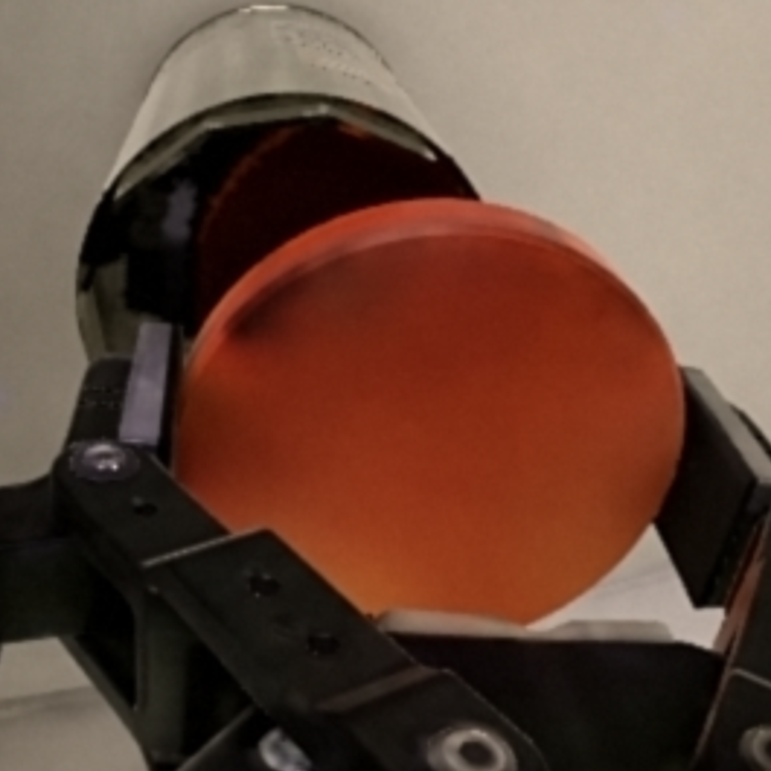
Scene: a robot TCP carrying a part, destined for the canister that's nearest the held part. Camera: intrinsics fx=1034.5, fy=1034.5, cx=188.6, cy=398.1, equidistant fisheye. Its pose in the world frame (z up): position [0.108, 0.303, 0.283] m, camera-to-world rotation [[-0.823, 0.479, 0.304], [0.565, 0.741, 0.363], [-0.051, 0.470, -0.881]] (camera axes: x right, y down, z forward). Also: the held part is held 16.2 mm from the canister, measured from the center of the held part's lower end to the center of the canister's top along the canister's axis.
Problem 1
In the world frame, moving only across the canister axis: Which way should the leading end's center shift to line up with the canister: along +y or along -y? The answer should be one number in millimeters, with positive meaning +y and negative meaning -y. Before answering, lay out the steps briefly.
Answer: Move right ≈ -16.8 mm, along [-0.94, 0.34, 0.00]
Move farther from the camera ≈ -14.2 mm, along [0.34, 0.94, 0.00]
y: -16.8 × 0.34 + -14.2 × 0.94 = -19.1 mm
Final answer: -19.1
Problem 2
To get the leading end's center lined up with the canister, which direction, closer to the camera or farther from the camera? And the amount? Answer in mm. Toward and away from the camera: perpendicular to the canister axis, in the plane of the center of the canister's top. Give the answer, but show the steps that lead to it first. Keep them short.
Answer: Leading end at [424, 432], canister at [293, 327]
Gap along the axis ≈ 16.2 mm
Pushed straight on, it lands at [410, 383]
Its miss has a component of 78.7 px farther from the camera
Scale that way ≈ 5.54 px/mm
Offset = 78.7 / 5.54 = 14.2 mm
Final answer: closer, 14.2 mm
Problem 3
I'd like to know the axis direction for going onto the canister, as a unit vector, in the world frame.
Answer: [0.00, 0.00, -1.00]
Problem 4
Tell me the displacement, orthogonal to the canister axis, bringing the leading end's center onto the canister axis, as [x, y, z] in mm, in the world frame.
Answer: [11.0, -19.1, 0.0]
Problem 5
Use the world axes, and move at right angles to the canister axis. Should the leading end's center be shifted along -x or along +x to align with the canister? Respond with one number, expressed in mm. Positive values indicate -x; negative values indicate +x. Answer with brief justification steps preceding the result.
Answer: Move right ≈ -16.8 mm, along [-0.94, 0.34, 0.00]
Move farther from the camera ≈ -14.2 mm, along [0.34, 0.94, 0.00]
x: -16.8 × -0.94 + -14.2 × 0.34 = 11.0 mm
Final answer: -11.0
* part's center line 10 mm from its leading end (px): [434, 472]
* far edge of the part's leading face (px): [450, 605]
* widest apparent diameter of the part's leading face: 492 px
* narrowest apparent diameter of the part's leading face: 404 px
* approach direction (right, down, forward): [0.05, -0.47, 0.88]
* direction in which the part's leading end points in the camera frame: [0.05, -0.55, 0.84]
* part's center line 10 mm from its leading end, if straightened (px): [434, 467]
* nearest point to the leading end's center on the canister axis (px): [297, 372]
